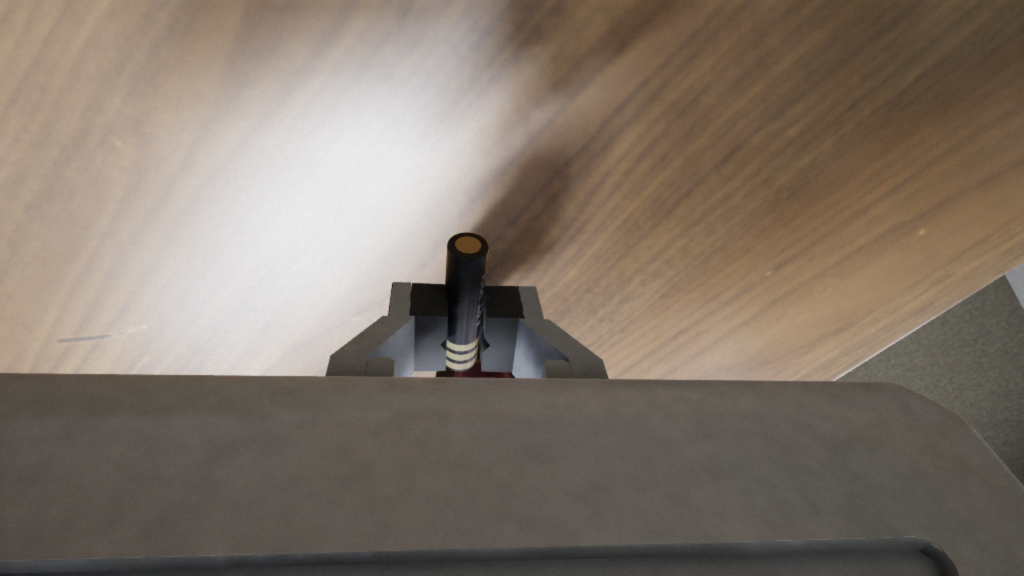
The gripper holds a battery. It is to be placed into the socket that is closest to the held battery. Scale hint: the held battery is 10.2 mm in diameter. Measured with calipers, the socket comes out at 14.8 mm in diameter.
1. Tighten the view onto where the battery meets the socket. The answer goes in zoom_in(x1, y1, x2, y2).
zoom_in(370, 240, 580, 450)
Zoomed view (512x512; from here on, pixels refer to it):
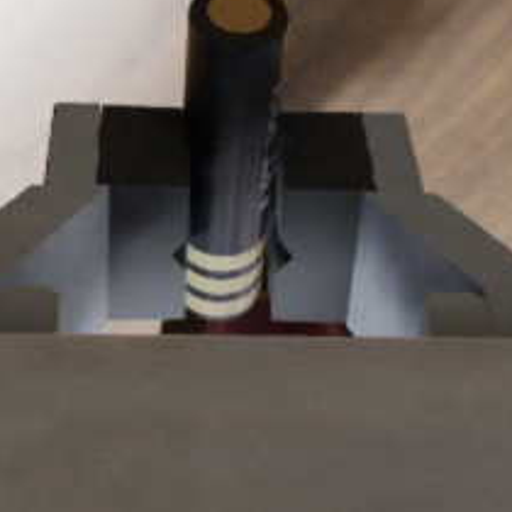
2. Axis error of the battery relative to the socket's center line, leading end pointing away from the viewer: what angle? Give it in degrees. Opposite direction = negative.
10
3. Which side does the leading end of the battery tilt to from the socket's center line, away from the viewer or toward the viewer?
Away
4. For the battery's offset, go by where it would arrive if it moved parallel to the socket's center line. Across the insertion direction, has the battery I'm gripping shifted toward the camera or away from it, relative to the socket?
It has shifted toward the camera.
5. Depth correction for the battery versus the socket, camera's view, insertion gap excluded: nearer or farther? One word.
farther
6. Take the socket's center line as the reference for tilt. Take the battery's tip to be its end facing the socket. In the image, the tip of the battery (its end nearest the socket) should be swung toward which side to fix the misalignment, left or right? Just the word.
left
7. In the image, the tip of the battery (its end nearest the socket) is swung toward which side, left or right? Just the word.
right
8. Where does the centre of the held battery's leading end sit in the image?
(216, 293)
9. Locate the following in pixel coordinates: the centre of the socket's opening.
(275, 339)
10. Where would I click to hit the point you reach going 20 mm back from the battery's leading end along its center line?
(225, 179)
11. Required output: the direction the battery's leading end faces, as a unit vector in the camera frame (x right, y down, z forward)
[-0.11, 0.71, 0.69]
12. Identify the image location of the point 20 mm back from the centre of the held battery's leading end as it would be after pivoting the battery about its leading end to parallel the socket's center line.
(236, 159)
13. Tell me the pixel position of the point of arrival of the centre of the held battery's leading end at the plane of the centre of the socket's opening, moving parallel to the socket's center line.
(207, 354)
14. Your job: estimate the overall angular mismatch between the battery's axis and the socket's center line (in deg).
10
